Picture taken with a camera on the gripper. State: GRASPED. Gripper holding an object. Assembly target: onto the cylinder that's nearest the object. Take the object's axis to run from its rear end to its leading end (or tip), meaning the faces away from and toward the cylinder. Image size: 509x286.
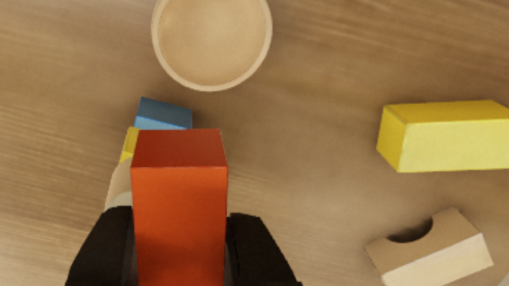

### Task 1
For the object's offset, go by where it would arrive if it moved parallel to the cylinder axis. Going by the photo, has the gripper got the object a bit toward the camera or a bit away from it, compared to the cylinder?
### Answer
A bit toward the camera, 12.1 mm.
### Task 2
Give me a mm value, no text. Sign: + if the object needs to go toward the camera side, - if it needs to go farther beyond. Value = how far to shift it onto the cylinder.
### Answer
-12.1
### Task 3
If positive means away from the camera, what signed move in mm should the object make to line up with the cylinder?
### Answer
+12.1 mm
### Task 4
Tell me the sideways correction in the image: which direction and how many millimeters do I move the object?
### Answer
Left, 15.7 mm
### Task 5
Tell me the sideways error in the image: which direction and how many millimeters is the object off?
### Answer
Right, 15.7 mm
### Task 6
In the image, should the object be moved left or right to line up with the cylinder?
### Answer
Left
